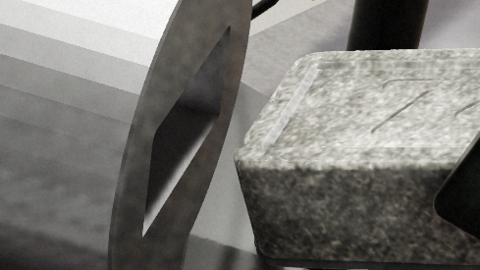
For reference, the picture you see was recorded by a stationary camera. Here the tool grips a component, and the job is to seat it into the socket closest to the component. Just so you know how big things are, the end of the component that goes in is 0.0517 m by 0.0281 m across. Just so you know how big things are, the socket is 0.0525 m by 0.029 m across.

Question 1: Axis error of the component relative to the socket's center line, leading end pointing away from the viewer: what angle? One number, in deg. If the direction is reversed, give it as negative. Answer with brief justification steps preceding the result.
If it were straight, the component would be seen about 80° from end-on
It's seen about 66° from end-on
Its back end leans 80 - 66 = 14° toward the viewer, so its leading end points away from the viewer
Final answer: 14
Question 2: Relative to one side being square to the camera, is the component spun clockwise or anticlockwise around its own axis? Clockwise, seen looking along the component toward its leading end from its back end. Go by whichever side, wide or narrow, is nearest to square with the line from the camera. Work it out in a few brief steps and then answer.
Across its leading end, its midline runs from (258, 106) to (284, 201)
Square to the camera, that would run from (271, 97) to (271, 212)
So it's rolled about 34° anticlockwise
Final answer: Anticlockwise
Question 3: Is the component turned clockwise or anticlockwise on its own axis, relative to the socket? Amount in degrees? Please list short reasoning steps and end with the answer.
Across its leading end, its midline runs from (258, 106) to (284, 201)
Matched to the socket, that would run from (258, 105) to (283, 202)
So it's rolled about 1° anticlockwise
Final answer: 1° anticlockwise
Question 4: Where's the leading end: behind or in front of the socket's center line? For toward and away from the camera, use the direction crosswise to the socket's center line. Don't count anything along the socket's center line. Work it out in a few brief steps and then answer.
Leading end at (271, 154), socket at (188, 125)
Gap along the axis ≈ 19.7 mm
Pushed straight in, it lands at (194, 131)
Its miss has a component of 6.7 px away from the viewer
Scale that way ≈ 0.96 px/mm
Offset = 6.7 / 0.96 = 7.0 mm
Final answer: Behind
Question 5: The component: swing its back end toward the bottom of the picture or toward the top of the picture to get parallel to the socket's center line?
Down
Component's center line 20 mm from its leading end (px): (350, 154)
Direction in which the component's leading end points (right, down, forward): [-0.92, 0.02, 0.39]
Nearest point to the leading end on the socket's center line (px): (267, 148)
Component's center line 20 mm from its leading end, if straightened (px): (351, 178)
